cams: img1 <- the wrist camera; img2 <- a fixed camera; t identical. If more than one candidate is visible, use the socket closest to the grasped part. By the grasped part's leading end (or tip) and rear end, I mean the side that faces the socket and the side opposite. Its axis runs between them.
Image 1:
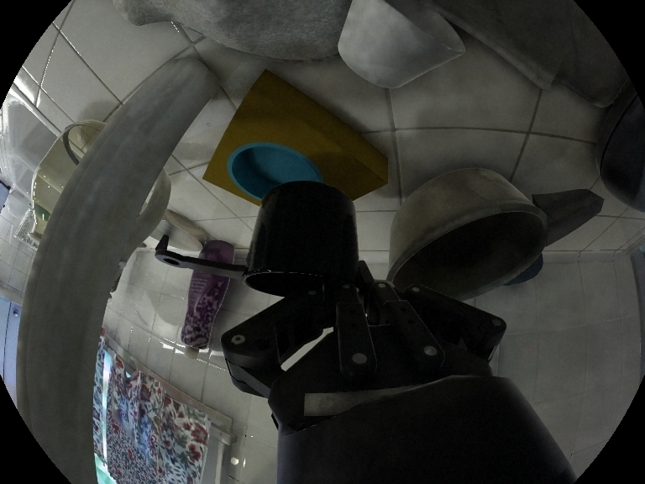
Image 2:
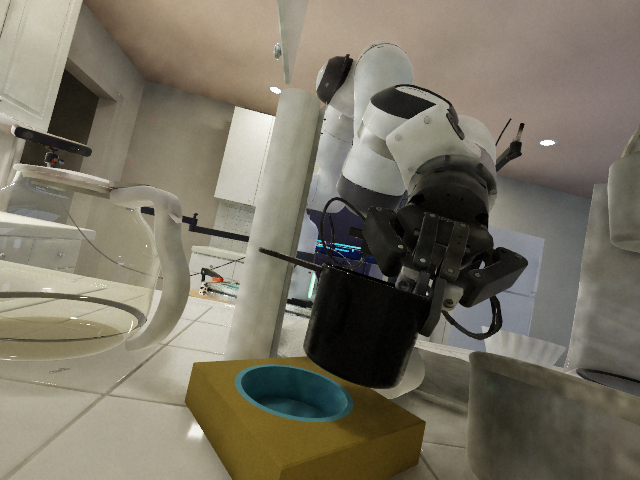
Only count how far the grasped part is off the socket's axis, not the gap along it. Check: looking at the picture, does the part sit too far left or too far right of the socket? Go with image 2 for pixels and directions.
Too far right
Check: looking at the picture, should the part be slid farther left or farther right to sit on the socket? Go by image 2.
Farther left
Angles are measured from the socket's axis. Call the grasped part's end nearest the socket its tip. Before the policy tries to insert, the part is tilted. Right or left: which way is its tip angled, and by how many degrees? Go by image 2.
Left, 5 degrees
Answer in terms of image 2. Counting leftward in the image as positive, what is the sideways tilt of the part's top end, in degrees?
-5°
